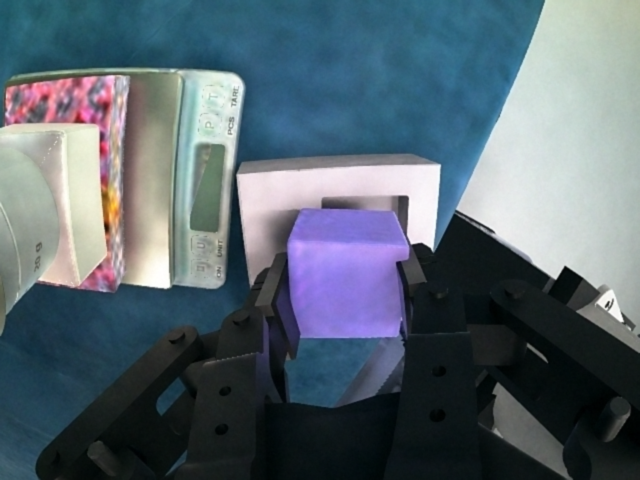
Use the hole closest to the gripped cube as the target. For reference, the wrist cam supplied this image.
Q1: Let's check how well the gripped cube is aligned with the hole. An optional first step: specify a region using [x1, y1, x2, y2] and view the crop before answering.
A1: [230, 150, 470, 390]
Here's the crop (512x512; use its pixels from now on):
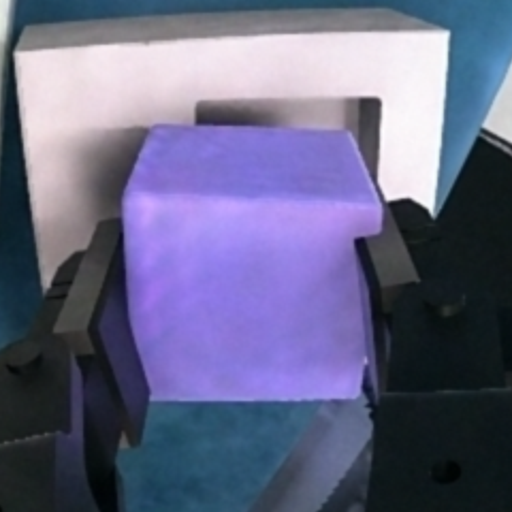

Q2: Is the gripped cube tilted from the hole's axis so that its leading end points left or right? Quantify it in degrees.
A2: Right, 13°

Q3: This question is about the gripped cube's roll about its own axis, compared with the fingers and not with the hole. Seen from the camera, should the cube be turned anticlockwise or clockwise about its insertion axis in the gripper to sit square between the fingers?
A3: Anticlockwise

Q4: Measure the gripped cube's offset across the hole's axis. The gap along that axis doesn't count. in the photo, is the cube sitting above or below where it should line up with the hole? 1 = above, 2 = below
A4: 2

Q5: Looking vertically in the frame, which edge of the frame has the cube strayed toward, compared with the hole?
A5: The bottom edge
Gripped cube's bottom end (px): (250, 211)
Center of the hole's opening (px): (289, 184)
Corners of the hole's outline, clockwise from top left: (191, 101), (384, 89), (372, 255), (197, 276)
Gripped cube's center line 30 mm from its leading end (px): (251, 293)
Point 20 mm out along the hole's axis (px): (321, 226)
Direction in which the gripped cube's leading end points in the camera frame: [0.07, -0.40, 0.92]
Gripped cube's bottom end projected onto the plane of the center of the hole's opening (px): (243, 199)
